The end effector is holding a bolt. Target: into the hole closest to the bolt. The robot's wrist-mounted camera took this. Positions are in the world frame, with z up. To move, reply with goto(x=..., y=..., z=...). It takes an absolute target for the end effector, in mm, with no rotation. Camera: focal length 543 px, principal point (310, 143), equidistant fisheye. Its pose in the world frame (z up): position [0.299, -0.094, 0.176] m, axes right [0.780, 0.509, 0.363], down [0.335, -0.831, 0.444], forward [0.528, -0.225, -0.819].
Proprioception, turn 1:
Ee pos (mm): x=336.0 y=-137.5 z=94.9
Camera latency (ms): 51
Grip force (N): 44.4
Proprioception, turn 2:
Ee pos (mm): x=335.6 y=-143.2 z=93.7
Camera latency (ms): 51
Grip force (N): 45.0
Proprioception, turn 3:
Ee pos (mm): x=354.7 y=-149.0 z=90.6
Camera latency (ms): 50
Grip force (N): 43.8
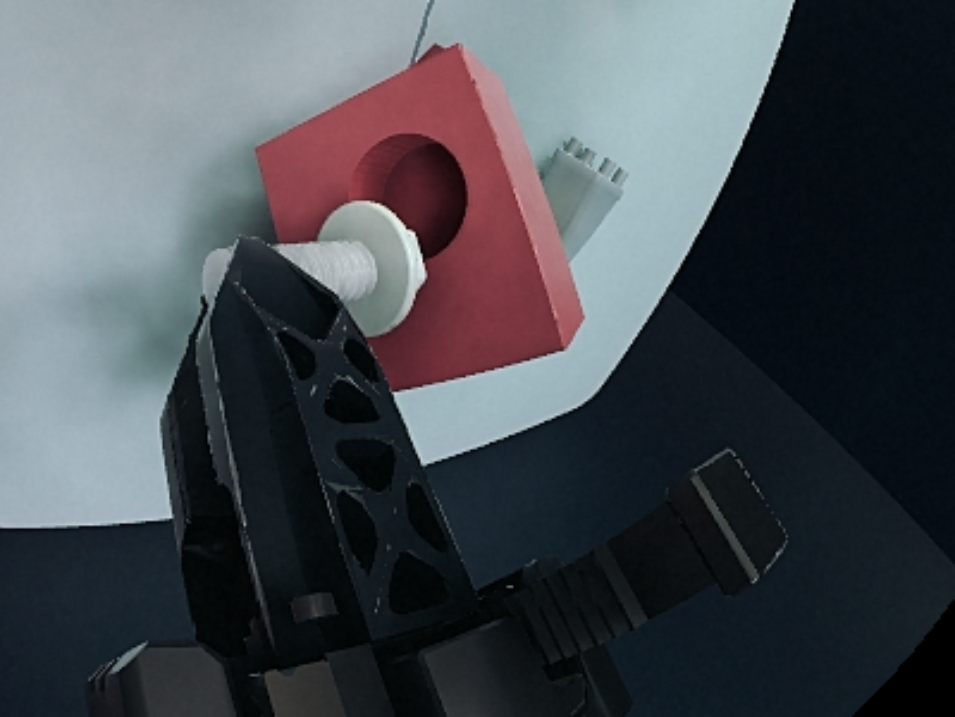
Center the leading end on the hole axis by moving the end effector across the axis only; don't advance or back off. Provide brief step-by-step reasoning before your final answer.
Now at x=354.7 y=-149.0 z=90.6
Move by x=-4.0 y=15.1 z=-8.9
x: 354.7 - 4.0 = 350.7
y: -149.0 + 15.1 = -133.9
z: 90.6 - 8.9 = 81.7
Final answer: goto(x=350.7, y=-133.9, z=81.7)
